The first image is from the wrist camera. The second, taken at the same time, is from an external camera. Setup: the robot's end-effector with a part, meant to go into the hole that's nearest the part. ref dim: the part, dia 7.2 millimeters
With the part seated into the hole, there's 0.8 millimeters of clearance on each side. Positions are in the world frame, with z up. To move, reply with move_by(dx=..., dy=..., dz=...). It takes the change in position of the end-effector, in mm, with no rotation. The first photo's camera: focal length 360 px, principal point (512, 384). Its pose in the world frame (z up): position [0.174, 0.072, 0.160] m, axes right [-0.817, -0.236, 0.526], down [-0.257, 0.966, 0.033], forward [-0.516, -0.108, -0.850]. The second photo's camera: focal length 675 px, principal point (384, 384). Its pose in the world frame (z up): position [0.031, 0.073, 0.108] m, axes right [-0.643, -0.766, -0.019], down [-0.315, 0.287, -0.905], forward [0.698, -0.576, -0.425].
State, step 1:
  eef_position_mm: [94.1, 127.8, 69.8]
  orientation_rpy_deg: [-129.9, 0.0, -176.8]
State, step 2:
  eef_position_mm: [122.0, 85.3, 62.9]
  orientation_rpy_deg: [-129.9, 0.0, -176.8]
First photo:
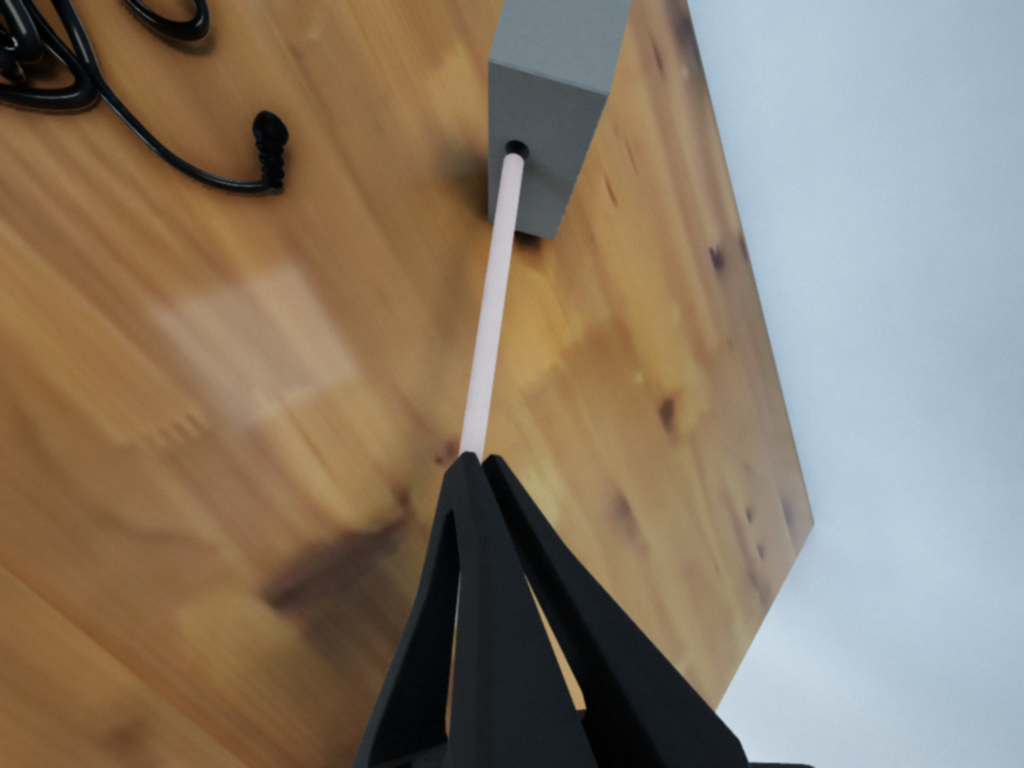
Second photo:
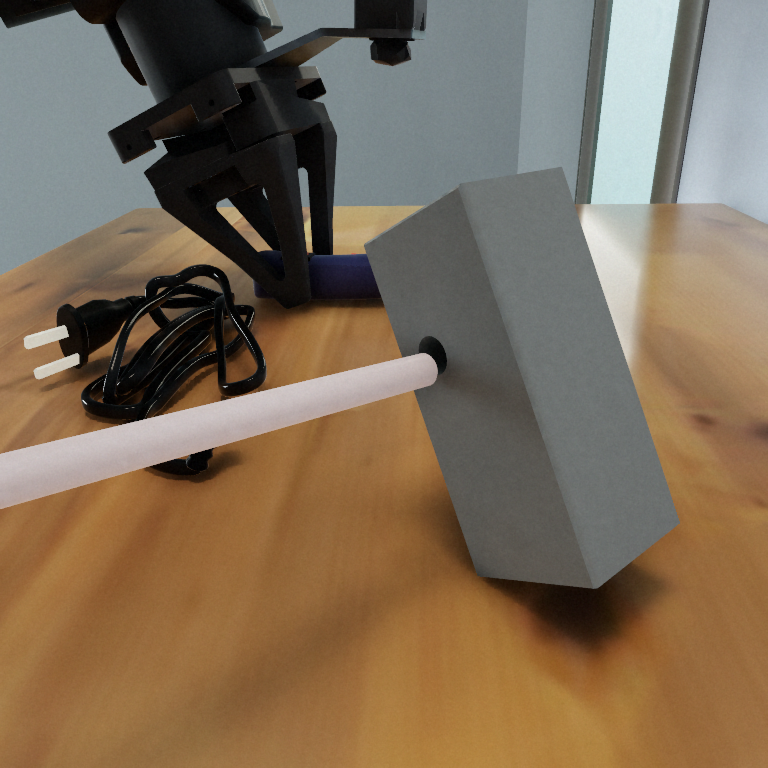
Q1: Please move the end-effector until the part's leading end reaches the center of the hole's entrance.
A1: move_by(dx=0.7, dy=-2.3, dz=2.2)
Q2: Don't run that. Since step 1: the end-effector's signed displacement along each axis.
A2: [27.9, -42.5, -6.9]
